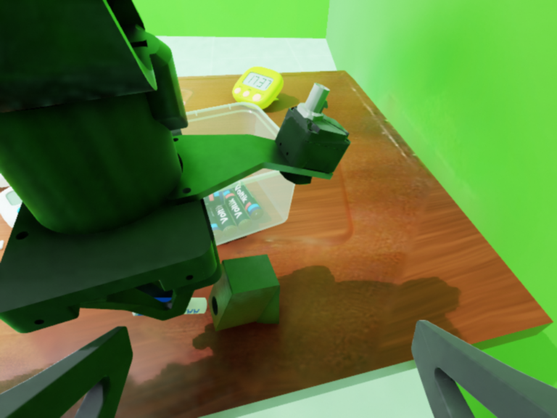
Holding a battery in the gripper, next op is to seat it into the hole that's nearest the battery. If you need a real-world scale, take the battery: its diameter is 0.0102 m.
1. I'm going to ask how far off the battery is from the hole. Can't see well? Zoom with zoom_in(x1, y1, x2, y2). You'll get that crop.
zoom_in(150, 260, 250, 360)
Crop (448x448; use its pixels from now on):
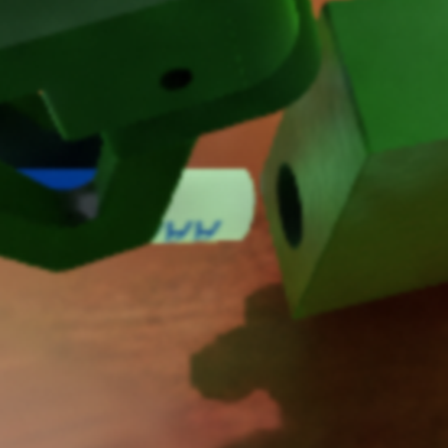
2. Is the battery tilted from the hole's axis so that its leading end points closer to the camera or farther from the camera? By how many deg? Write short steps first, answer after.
If it were straight, the battery would be seen about 76° from end-on
It's seen about 67° from end-on
Its tail end leans 76 - 67 = 9° closer to the camera, so its leading end points farther from the camera
Answer: farther, 9°
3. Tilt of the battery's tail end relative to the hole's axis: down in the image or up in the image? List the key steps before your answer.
Leading end at (243, 203)
10 mm back along its center line: (179, 205)
If it were straight, that would be at (176, 217)
The difference has a component of 11.6 px up in the image
At about 7.01 px/mm, that's 11.6 / 7.01 = 1.7 mm
Its tail end leans asin(1.7 / 10) = 10° that way, so its leading end points down in the image
Answer: up
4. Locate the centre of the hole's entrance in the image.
(289, 205)
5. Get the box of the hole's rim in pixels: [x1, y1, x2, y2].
[276, 162, 302, 249]
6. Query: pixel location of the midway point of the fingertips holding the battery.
(100, 212)
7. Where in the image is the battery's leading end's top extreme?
(244, 168)
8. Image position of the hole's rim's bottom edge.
(295, 249)
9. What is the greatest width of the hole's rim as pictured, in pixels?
88 px
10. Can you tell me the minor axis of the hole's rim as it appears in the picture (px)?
23 px
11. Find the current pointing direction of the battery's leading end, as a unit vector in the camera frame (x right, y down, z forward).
[0.81, 0.16, 0.56]
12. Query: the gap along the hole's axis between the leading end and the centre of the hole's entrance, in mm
5.7 mm
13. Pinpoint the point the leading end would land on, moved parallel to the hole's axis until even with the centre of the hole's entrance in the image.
(280, 196)
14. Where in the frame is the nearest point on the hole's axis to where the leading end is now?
(251, 213)
